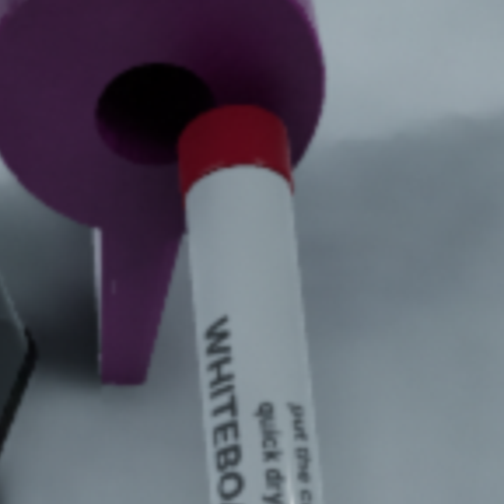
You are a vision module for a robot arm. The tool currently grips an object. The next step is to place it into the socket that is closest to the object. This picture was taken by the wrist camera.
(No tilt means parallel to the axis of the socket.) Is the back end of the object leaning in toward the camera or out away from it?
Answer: away
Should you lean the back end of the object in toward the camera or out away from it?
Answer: toward
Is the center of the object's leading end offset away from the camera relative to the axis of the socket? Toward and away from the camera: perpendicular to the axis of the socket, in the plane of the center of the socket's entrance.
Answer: Yes
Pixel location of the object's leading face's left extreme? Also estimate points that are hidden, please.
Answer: (177, 147)
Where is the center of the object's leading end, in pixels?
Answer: (232, 141)
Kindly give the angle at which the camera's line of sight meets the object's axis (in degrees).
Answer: 54°
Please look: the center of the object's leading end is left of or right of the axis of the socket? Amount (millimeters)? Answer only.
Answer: Right, 8.5 mm
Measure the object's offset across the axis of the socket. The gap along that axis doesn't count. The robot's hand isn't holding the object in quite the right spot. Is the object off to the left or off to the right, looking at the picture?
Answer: It's off to the right.
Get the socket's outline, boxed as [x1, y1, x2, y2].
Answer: [95, 62, 216, 166]
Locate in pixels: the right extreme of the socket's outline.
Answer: (217, 109)
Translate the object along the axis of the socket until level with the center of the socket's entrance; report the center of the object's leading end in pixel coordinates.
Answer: (230, 128)
